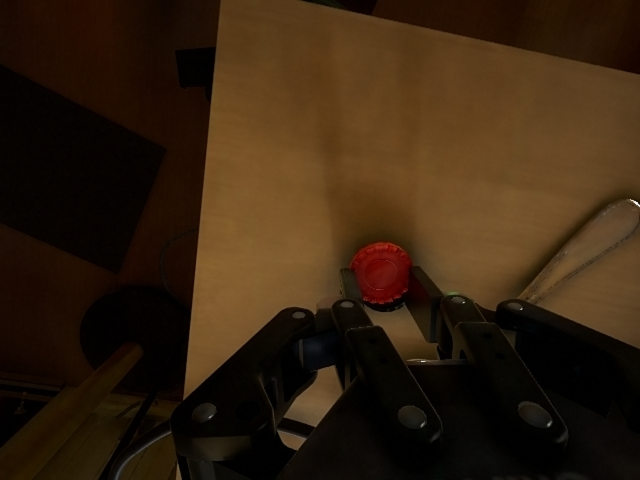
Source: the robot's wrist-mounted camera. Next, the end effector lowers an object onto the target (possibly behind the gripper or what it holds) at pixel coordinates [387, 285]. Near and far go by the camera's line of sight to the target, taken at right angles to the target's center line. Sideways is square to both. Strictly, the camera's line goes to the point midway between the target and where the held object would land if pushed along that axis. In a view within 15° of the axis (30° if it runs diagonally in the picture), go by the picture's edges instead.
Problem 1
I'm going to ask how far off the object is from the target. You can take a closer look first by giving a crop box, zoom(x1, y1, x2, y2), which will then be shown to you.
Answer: zoom(300, 200, 440, 340)
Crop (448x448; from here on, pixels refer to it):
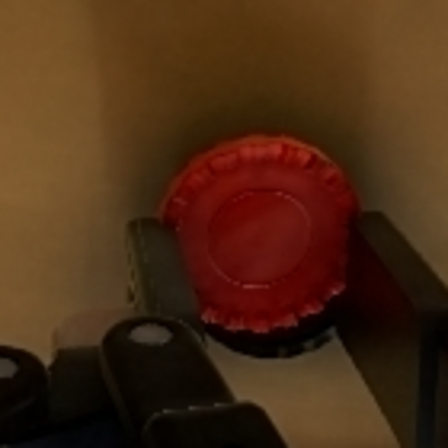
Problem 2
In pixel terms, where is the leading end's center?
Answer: (254,227)
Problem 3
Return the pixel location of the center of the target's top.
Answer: (278,272)
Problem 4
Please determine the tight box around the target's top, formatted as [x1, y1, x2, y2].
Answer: [181, 179, 375, 361]
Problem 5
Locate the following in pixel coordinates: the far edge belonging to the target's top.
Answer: (320,350)
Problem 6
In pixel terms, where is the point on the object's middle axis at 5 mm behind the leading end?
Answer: (261,241)
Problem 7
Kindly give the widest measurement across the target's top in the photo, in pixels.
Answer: 197
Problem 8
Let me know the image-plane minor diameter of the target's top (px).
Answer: 179
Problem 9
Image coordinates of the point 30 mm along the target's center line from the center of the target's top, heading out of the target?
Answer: (324,359)
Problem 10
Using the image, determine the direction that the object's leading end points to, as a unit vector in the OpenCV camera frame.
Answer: [-0.04, -0.32, 0.95]
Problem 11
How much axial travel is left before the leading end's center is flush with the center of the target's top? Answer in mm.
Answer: 3.1 mm
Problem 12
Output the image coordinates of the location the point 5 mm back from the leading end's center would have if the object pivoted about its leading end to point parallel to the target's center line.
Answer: (260,239)
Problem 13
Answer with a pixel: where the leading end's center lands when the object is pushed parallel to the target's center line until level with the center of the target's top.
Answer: (251,221)
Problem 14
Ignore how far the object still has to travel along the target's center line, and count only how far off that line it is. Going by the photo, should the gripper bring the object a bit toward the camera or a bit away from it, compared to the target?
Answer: A bit away from the camera, 10.2 mm.
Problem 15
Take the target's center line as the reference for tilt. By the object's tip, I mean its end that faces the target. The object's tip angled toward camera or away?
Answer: toward
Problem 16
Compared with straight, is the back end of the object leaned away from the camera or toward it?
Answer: Away from the camera
